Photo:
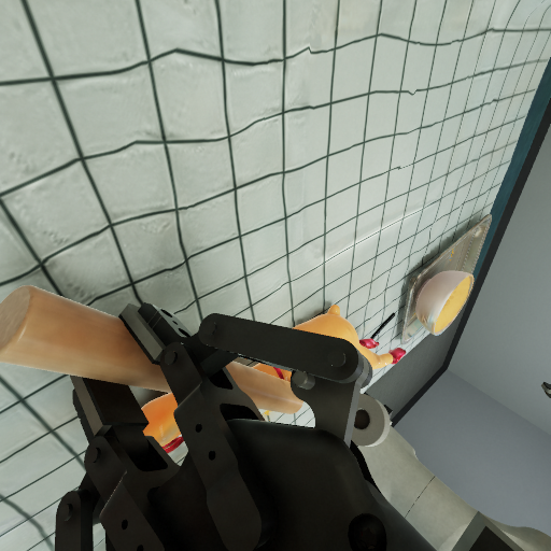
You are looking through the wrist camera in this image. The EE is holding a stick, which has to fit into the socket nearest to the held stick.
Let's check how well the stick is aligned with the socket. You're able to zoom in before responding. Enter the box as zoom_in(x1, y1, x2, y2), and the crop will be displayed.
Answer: zoom_in(210, 300, 400, 490)
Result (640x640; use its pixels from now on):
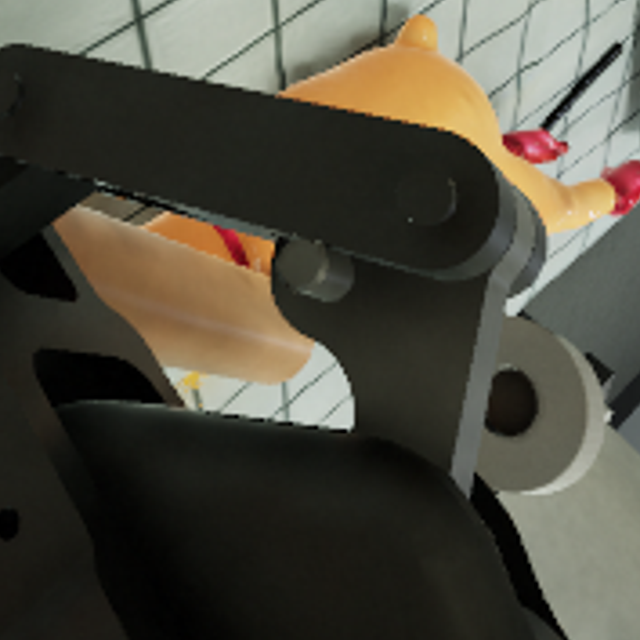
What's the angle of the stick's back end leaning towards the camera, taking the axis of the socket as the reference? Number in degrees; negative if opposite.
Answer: 3
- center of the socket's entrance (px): (504, 400)
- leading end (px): (272, 332)
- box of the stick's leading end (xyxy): [229, 281, 317, 385]
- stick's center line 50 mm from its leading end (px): (187, 308)
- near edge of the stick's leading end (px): (316, 344)
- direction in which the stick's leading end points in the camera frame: [0.45, 0.42, 0.78]
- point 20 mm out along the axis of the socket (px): (491, 396)
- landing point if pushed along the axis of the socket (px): (509, 397)
